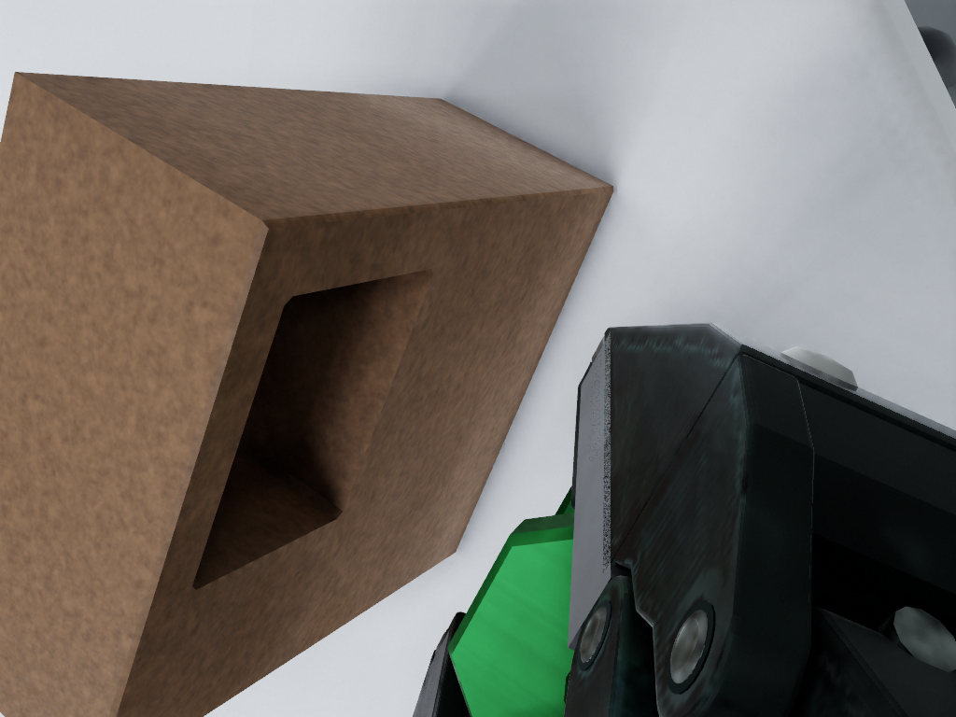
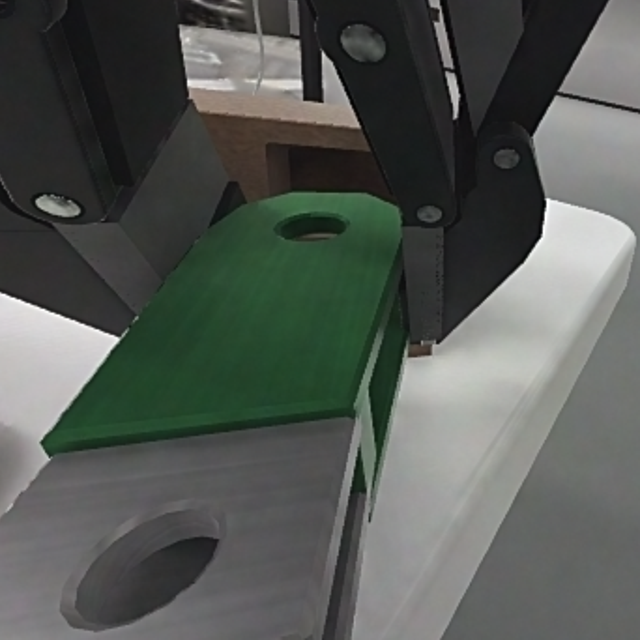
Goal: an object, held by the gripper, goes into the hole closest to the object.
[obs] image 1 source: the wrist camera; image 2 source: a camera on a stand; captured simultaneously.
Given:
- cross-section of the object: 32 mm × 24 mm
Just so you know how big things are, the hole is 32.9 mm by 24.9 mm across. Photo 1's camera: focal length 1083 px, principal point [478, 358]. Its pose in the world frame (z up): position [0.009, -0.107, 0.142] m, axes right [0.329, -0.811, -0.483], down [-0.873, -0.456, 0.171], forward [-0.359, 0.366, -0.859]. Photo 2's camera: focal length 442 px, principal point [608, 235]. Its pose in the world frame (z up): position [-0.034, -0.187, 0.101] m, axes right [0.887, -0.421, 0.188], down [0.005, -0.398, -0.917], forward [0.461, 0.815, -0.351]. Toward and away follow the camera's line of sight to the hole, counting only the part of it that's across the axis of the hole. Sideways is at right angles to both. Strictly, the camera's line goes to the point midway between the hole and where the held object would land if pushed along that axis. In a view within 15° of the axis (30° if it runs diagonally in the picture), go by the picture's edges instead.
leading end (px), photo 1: [528, 539]
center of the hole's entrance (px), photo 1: [318, 423]
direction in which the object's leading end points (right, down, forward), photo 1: [-0.81, -0.53, 0.24]
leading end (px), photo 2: [338, 240]
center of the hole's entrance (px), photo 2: [344, 194]
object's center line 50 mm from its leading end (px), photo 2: [262, 425]
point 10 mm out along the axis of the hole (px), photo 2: [340, 207]
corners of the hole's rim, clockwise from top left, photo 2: [264, 141], [413, 154], [410, 238], [273, 236]
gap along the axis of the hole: 24.5 mm
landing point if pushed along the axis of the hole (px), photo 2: [349, 203]
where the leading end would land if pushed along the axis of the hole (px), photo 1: [335, 410]
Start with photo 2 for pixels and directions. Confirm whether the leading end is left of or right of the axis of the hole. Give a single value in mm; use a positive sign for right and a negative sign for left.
1.5
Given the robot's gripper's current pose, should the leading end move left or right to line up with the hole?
left
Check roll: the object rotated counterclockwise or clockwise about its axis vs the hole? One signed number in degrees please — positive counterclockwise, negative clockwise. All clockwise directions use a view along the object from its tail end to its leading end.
4
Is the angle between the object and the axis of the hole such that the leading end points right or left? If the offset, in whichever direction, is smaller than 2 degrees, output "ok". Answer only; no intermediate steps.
right
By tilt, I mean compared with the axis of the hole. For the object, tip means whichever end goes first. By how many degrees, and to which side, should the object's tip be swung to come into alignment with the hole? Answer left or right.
3 degrees, left
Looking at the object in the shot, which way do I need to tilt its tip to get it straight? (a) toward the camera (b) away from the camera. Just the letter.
b
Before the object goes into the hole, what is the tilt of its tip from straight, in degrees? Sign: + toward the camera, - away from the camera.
+6°
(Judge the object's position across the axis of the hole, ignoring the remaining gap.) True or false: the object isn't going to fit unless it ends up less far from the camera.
True
